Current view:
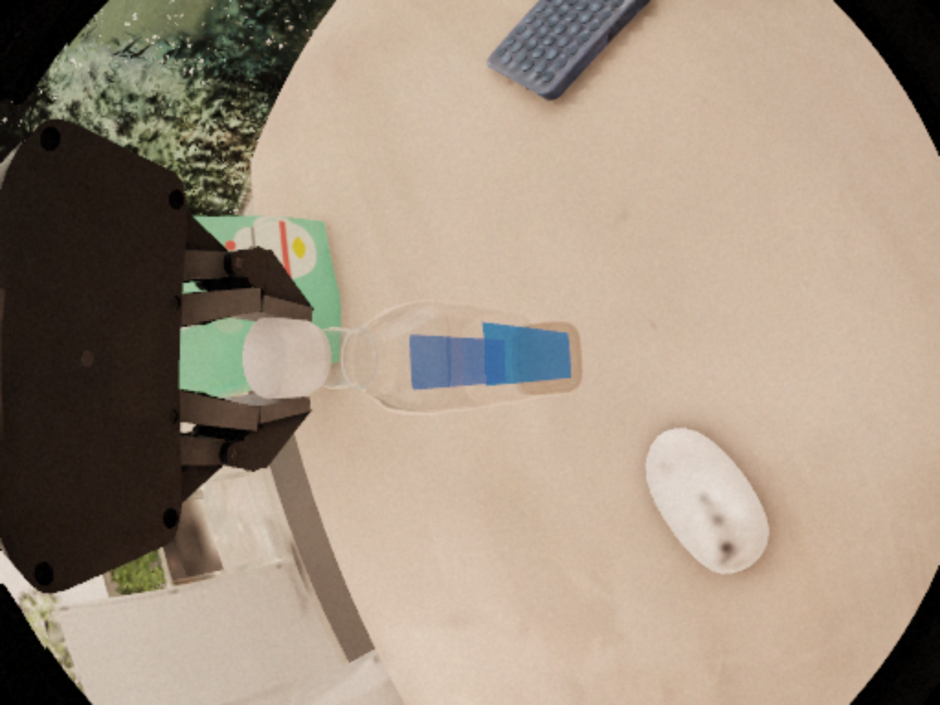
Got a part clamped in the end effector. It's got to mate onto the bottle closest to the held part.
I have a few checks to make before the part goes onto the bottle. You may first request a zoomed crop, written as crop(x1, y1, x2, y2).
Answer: crop(200, 250, 390, 440)
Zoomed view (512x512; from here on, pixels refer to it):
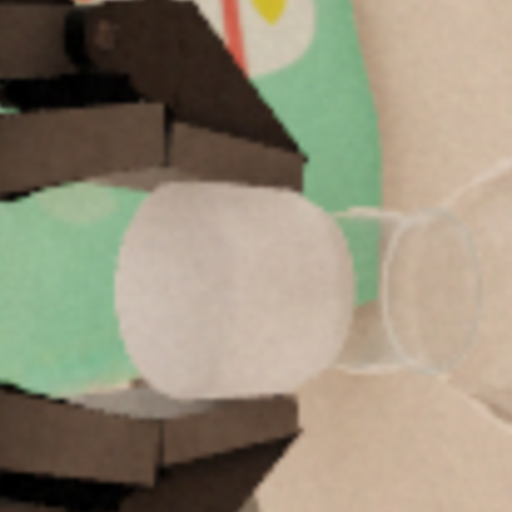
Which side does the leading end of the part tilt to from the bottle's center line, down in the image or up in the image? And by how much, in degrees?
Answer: 0°
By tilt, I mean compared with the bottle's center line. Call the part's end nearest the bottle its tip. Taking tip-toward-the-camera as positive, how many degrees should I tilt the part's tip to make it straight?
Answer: 15 degrees
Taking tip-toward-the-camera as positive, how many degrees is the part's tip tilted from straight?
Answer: -15 degrees
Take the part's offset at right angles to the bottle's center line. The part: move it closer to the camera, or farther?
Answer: Closer
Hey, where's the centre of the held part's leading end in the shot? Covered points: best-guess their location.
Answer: (292, 290)
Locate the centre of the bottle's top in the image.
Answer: (347, 290)
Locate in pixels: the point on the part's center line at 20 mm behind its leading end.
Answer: (193, 289)
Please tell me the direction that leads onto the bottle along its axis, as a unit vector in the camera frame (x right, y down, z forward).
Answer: [0.64, 0.01, 0.77]
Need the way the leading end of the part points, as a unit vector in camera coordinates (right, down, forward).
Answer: [0.41, 0.02, 0.91]
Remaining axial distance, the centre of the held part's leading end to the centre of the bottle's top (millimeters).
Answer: 8.8 mm
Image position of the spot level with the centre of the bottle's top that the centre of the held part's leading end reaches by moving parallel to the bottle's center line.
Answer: (339, 290)
